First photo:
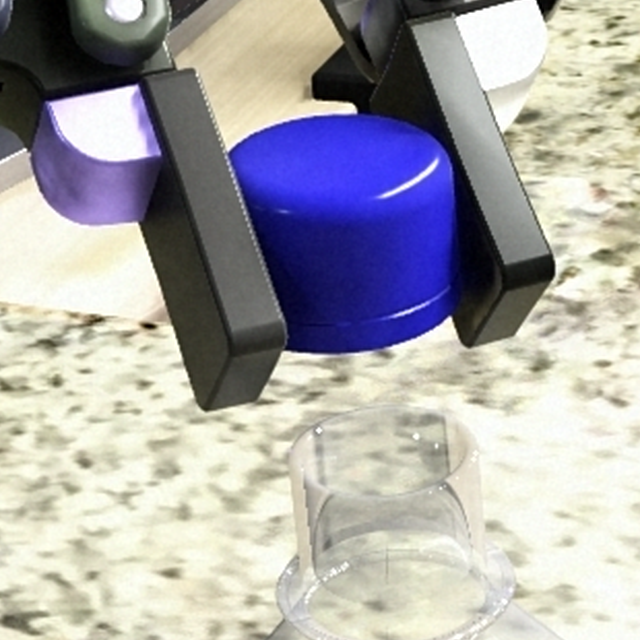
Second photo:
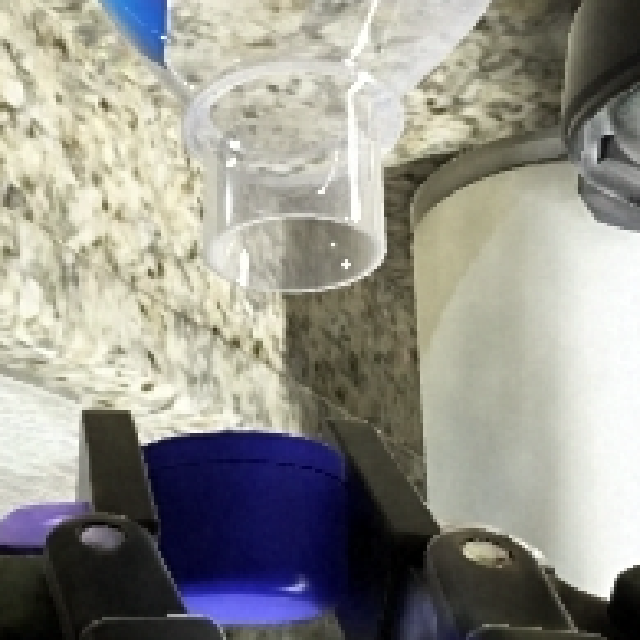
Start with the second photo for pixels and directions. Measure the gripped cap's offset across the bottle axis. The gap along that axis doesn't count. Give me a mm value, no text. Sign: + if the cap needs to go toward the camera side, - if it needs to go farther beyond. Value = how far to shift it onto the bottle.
6.7

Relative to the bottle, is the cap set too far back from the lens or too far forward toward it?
Too far back from the lens, 6.7 mm.

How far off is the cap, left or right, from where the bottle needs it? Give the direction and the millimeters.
8.6 mm left

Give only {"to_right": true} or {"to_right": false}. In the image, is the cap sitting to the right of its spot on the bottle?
{"to_right": false}

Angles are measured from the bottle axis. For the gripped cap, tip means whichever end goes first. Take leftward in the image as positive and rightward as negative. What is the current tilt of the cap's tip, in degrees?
1.6°

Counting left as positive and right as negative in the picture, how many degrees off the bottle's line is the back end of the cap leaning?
-1.6°
